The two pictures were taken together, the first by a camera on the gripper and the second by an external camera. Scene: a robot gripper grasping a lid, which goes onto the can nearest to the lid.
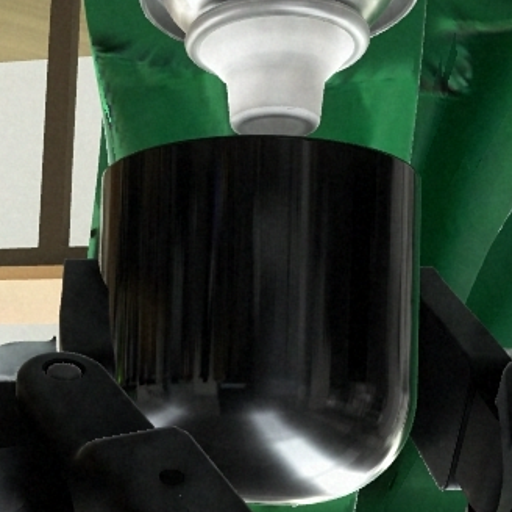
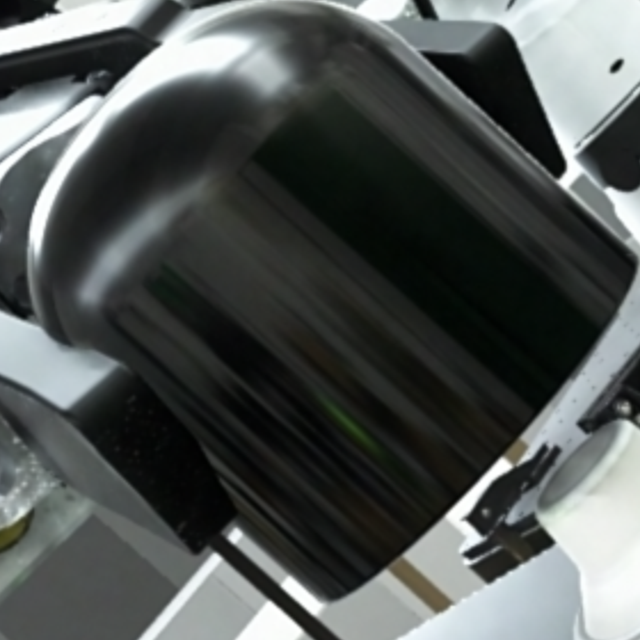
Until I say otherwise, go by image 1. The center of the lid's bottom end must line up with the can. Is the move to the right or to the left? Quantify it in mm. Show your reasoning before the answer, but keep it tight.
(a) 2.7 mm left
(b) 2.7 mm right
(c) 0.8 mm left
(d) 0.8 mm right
Leading end at [257, 186], can at [274, 128]
Gap along the axis ≈ 11.6 mm
Pushed straight on, it lands at [258, 121]
Its miss has a component of 15.9 px to the left
Scale that way ≈ 5.81 px/mm
Offset = 15.9 / 5.81 = 2.7 mm
So: b
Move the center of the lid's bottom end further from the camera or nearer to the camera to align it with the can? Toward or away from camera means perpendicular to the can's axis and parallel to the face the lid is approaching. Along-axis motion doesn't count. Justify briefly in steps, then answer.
Image 1: leading end at [257, 186], can at [274, 128]
Image 2: leading end at [477, 424], can at [577, 465]
Let g be the gap along the axis, d the offset away from image 1's camera, and s the offset to the right in image 1
s ≈ -2.7 mm
In image 1 it looks 9.6 mm out along the axis: 0.94 g + 0.33 d = 9.6
In image 2 it looks 4.5 mm across the axis (down is positive): -0.58 d - 0.81 s = 4.5
Solving: g = 11.6 mm, d = -4.0 mm
So: further
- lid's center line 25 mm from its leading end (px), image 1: [253, 331]
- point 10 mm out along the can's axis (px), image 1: [273, 183]
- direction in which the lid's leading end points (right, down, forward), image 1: [0.05, -0.99, 0.15]
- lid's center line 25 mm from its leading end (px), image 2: [315, 276]
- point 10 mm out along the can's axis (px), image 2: [514, 406]
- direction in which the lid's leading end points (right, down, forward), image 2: [0.73, 0.68, 0.11]
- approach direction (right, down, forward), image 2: [0.72, 0.68, 0.11]
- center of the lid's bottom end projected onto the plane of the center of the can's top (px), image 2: [549, 491]
